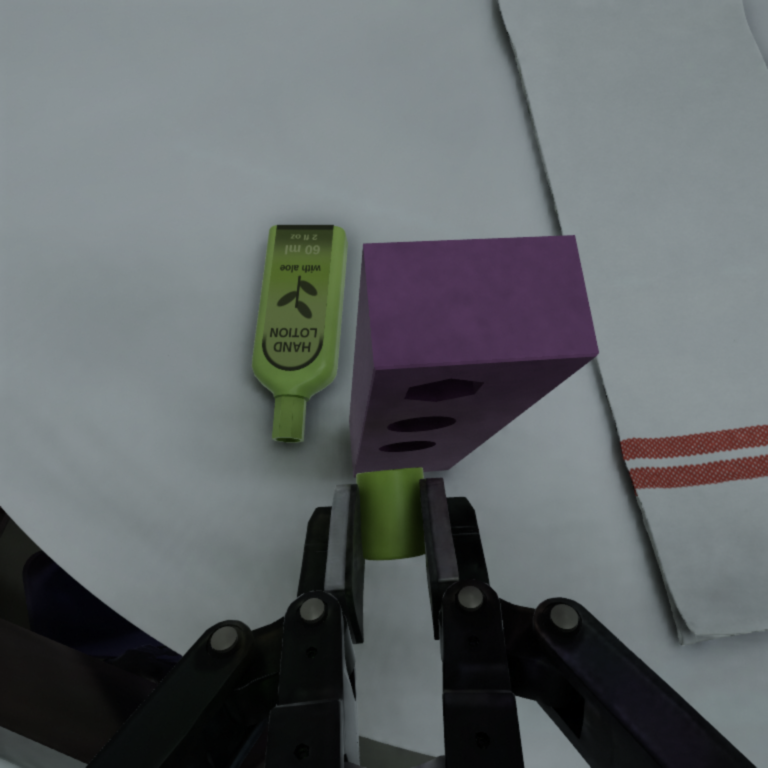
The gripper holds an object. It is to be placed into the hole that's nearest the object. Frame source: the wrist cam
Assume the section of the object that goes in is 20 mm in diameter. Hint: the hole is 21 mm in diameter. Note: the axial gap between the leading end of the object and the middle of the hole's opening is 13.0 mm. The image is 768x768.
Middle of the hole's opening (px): (421, 424)
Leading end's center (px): (389, 470)
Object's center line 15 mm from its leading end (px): (394, 522)
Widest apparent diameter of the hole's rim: 69 px
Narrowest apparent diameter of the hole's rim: 14 px
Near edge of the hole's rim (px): (421, 416)
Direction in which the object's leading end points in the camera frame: [-0.10, -0.98, 0.18]
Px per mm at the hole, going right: 3.3
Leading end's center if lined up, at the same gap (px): (426, 467)
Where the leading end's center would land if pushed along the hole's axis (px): (385, 426)
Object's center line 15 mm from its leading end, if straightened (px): (394, 523)

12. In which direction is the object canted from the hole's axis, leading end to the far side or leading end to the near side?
Near side

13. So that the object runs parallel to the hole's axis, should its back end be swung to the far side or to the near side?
Near side
